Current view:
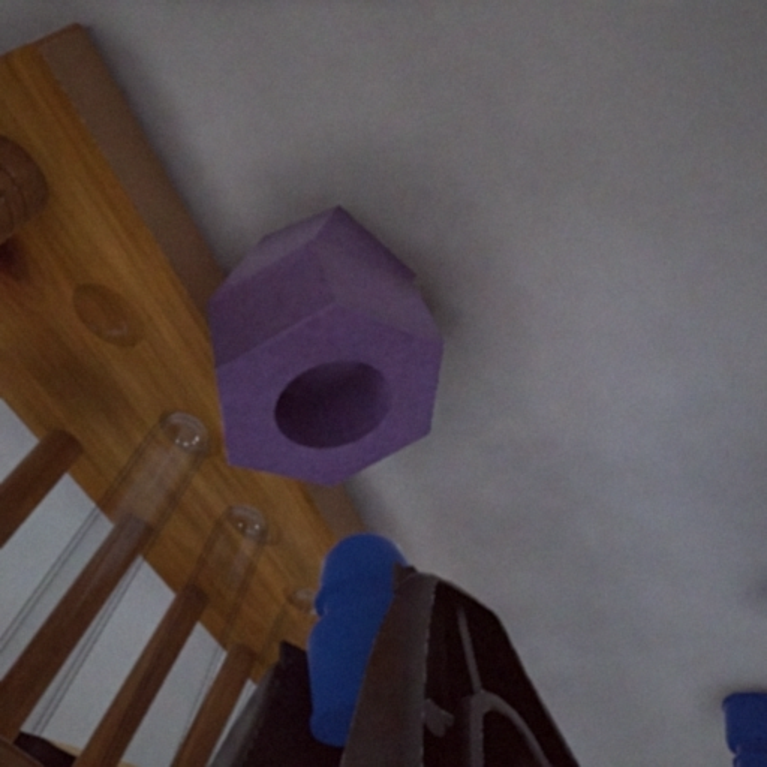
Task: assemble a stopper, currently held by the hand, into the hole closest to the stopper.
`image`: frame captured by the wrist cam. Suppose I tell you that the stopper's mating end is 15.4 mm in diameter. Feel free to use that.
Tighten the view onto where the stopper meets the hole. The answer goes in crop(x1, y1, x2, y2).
crop(140, 320, 530, 710)
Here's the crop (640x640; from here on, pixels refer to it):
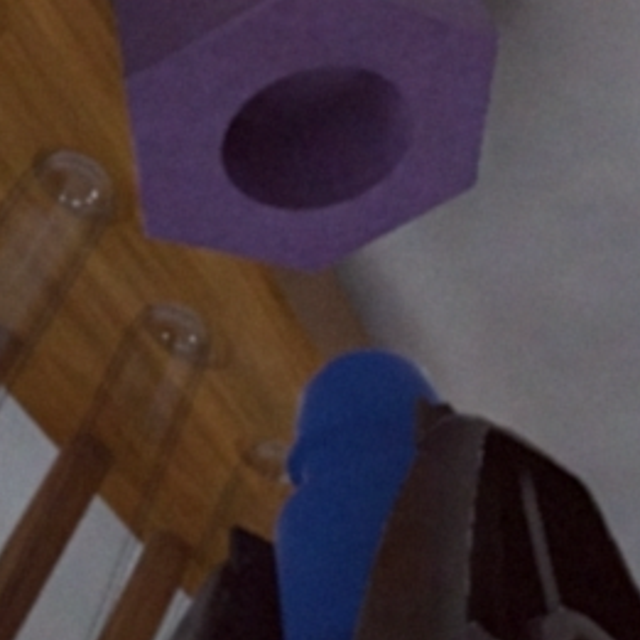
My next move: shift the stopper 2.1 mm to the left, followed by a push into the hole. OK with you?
No. That move goes the wrong way. Swing the stopper's rear end 4.6° to the right, pivoting on its leading end. Shift the stopper 2.1 mm to the right. Then guide it straight in.
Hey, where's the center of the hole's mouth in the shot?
[319, 142]
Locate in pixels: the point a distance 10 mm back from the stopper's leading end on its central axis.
[384, 500]
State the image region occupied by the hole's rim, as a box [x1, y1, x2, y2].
[221, 65, 414, 210]
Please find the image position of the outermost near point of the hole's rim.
[299, 71]
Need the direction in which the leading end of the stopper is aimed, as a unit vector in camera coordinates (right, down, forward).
[-0.19, -0.70, 0.69]
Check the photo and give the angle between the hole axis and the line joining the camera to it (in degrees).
45.7
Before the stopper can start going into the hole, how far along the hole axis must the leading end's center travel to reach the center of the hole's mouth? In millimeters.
24.4 mm
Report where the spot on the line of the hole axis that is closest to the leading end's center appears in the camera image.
[387, 364]
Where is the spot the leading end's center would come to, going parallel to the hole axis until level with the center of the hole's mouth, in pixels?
[297, 148]
